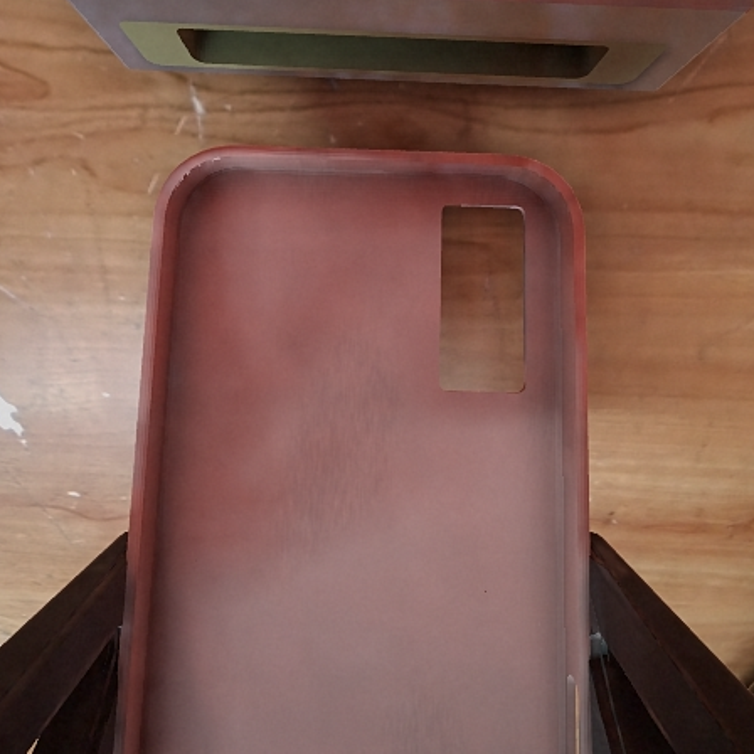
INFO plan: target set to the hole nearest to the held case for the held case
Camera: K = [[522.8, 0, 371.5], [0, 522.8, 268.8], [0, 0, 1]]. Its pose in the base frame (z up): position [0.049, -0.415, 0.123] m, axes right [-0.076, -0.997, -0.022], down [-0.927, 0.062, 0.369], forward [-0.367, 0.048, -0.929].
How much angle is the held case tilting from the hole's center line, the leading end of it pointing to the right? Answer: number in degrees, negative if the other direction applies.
-0.5

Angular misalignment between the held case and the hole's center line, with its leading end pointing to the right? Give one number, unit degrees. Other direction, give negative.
-0.5

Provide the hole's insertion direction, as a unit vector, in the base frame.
[0.87, -0.09, -0.49]

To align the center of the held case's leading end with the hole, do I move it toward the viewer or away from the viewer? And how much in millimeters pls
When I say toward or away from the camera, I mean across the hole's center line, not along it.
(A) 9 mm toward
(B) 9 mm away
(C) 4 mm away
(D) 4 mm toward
D

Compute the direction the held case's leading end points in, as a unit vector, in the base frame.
[0.88, -0.09, -0.47]

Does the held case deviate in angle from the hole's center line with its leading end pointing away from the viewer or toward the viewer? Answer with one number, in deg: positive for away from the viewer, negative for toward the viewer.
-1.3

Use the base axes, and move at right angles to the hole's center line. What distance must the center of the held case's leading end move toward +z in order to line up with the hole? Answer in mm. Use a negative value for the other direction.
3

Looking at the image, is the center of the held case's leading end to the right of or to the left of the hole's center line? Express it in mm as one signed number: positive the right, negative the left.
-3

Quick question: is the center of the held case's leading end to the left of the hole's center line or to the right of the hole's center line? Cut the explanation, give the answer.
Left

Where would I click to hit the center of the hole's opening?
(391, 55)

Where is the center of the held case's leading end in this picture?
(372, 157)

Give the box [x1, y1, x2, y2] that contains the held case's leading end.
[198, 141, 545, 171]

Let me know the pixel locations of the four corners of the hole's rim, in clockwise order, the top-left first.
(173, 27), (612, 46), (584, 79), (195, 63)

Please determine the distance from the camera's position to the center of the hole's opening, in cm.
10.3 cm

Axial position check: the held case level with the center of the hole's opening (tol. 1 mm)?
No

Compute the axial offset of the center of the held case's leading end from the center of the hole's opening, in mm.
18 mm

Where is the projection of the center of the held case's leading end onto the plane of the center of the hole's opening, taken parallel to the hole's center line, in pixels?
(375, 65)
